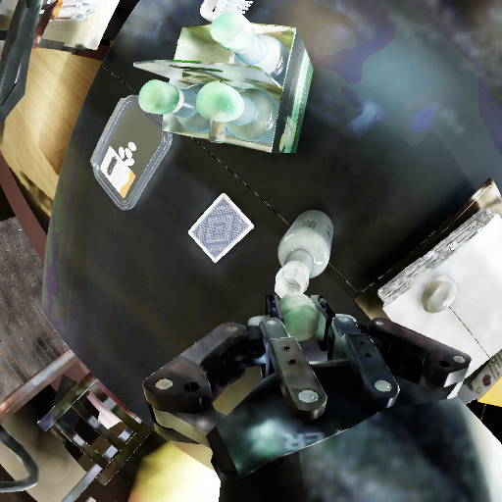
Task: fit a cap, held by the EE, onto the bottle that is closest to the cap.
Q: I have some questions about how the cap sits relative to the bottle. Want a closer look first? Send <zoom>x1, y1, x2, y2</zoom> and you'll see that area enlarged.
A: <zoom>260, 250, 360, 350</zoom>
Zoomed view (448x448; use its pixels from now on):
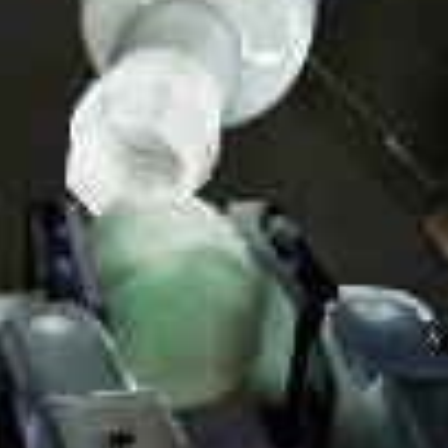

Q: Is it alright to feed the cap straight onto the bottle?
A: Not yet. Tilt the cap's rear end 18 degrees left and 14 degrees away from the camera, pivoting on its leading end. Shift the cap 8.6 mm left and 6.2 mm toward the camera. Then slide it straight on.
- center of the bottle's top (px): (129, 173)
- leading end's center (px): (153, 268)
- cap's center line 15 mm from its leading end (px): (173, 316)
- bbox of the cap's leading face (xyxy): [69, 189, 236, 342]
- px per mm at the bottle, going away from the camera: 5.6
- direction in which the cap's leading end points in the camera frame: [-0.02, -0.22, 0.98]
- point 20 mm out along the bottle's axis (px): (99, 241)
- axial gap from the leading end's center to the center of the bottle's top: 12.4 mm
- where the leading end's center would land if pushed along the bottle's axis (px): (169, 225)
